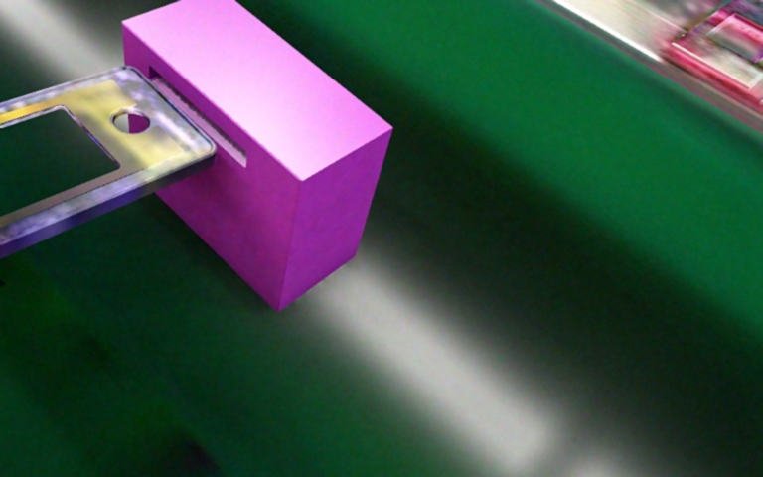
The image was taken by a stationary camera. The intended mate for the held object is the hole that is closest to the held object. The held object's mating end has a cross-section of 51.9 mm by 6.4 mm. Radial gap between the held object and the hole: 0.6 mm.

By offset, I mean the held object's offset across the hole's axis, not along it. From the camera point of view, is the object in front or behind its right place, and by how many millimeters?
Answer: Behind, 1.4 mm

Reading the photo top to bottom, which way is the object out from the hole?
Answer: Toward the top

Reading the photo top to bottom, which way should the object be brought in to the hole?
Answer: Toward the bottom

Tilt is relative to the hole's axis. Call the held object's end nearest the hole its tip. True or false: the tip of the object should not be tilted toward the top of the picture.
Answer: False

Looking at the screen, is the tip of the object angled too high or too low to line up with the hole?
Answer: Too low
